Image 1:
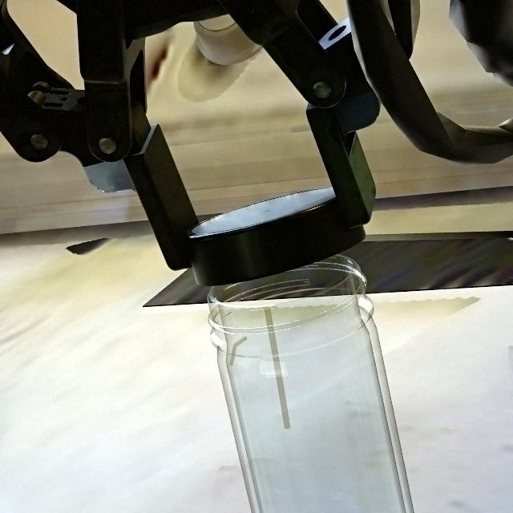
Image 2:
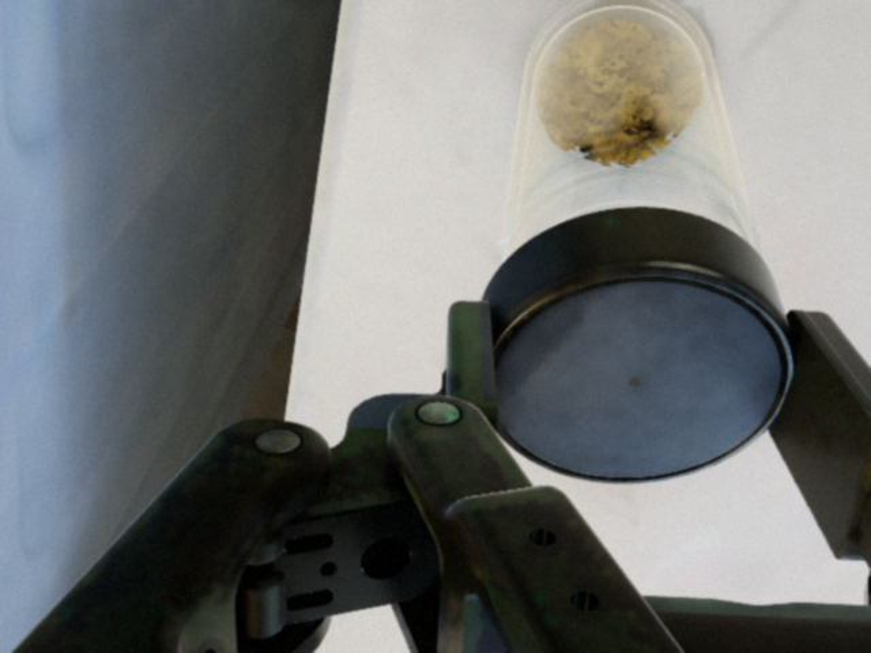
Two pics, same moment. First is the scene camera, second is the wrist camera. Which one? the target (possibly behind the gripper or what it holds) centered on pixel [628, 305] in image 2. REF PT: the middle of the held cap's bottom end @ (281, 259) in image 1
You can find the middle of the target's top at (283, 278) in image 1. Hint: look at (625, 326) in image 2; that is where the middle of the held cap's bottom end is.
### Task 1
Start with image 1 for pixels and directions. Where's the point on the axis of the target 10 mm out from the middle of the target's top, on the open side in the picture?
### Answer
(276, 245)

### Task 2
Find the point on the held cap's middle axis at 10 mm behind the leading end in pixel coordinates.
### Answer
(271, 225)

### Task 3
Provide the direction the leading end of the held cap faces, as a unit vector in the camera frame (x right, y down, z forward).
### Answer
[0.27, 0.95, 0.15]

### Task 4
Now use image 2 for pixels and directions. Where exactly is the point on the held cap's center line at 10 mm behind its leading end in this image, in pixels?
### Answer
(631, 368)

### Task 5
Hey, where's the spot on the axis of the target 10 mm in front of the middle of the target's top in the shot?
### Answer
(629, 339)

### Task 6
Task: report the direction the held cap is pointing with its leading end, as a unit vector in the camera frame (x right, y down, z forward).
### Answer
[0.03, -0.68, 0.73]

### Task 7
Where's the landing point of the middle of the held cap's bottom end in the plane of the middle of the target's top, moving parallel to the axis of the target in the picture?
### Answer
(625, 307)

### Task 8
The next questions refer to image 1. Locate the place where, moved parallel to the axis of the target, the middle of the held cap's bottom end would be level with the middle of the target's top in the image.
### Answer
(284, 278)

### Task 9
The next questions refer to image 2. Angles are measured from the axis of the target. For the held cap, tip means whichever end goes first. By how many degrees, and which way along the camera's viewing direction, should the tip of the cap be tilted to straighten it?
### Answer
8° away from the camera

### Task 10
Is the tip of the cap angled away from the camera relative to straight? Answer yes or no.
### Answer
no

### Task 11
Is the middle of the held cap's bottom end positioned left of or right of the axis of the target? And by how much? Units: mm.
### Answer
left, 0.6 mm

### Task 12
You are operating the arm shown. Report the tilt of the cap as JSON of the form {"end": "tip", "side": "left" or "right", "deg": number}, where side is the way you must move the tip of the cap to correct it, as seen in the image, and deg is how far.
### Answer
{"end": "tip", "side": "right", "deg": 5}

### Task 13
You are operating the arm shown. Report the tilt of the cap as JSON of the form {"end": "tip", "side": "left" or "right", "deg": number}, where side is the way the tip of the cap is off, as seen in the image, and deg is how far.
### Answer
{"end": "tip", "side": "left", "deg": 5}

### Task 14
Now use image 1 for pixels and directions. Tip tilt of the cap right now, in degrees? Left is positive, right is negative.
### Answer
-4°
